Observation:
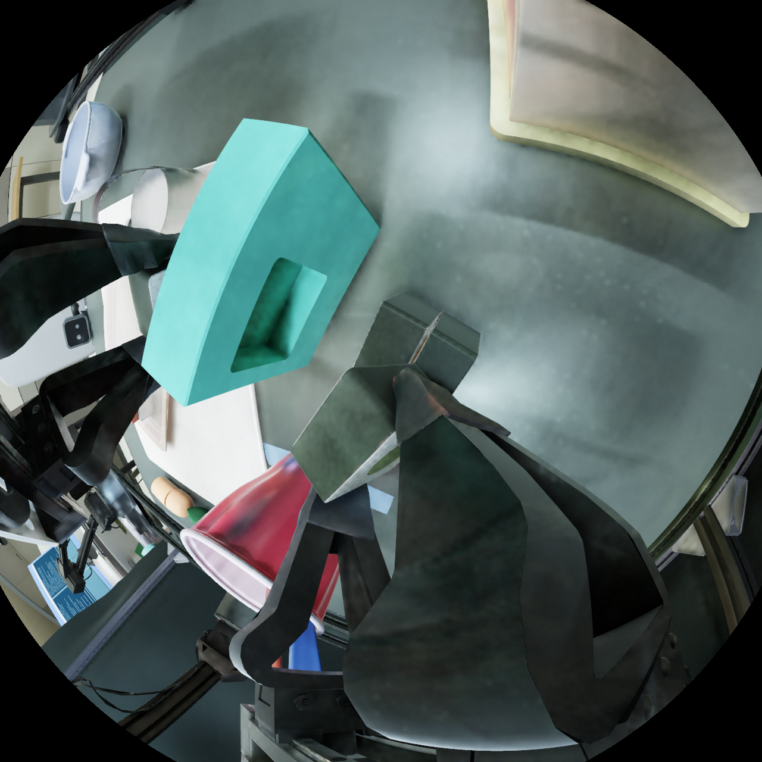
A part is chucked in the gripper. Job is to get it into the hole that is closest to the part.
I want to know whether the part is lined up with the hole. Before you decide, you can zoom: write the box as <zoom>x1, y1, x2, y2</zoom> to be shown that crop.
<zoom>150, 220, 480, 550</zoom>
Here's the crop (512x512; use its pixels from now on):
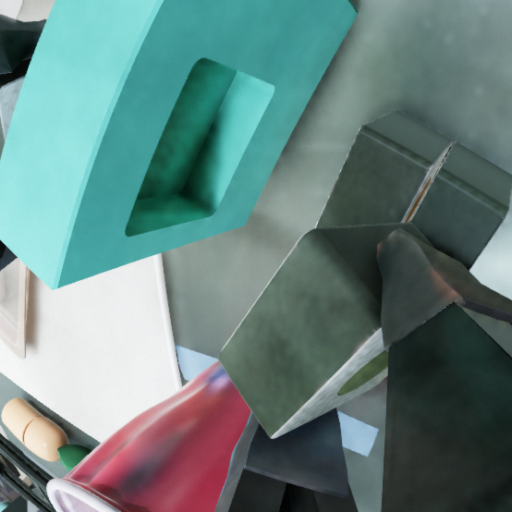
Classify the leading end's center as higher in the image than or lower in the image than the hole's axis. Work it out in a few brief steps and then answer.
Leading end at (316,284), hole at (206,151)
Gap along the axis ≈ 37.8 mm
Pushed straight in, it lands at (176,194)
Its miss has a component of 52.2 px down in the image
Scale that way ≈ 4.42 px/mm
Offset = 52.2 / 4.42 = 11.8 mm
So: Lower
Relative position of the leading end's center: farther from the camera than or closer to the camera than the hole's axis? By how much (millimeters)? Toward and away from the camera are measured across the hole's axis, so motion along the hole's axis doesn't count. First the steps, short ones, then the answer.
Leading end at (316,284), hole at (206,151)
Gap along the axis ≈ 37.8 mm
Pushed straight in, it lands at (176,194)
Its miss has a component of 2.7 px closer to the camera
Scale that way ≈ 1.97 px/mm
Offset = 2.7 / 1.97 = 1.4 mm
So: Closer, 1.4 mm
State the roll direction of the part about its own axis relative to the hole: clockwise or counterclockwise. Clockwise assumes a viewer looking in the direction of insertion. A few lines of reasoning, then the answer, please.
Across its leading end, its midline runs from (274,337) to (368,219)
Matched to the hole, that would run from (266,338) to (375,220)
So it's rolled about 9° counterclockwise
So: Counterclockwise
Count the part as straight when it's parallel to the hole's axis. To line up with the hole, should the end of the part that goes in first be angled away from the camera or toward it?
toward
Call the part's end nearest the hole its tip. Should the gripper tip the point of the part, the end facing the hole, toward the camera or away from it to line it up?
Toward the camera
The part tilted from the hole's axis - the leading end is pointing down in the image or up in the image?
Up
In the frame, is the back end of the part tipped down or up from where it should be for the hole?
down
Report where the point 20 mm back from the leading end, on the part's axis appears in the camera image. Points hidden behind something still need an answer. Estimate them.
(375,360)
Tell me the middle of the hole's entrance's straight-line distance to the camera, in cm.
10.8 cm
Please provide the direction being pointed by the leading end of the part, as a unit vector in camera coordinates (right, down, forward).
[-0.60, -0.72, 0.36]
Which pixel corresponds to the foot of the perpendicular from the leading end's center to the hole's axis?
(346,236)
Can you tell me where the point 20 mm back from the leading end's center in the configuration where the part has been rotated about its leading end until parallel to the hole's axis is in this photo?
(399,335)
